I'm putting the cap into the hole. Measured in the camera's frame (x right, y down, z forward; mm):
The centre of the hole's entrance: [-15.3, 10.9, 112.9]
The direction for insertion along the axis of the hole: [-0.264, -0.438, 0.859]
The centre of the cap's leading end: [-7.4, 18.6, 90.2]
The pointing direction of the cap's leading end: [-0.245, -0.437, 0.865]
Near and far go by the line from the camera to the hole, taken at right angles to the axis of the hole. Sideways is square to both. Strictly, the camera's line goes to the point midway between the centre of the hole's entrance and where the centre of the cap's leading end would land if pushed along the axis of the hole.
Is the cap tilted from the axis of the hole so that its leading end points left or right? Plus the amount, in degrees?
right, 1 degree

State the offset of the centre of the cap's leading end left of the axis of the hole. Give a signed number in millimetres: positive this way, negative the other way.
-1.9

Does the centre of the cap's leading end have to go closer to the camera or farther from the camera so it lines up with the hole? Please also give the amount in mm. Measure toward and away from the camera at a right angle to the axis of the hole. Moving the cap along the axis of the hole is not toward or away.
farther, 3.2 mm

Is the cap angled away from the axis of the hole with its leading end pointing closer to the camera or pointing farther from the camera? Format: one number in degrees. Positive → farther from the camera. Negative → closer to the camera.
0
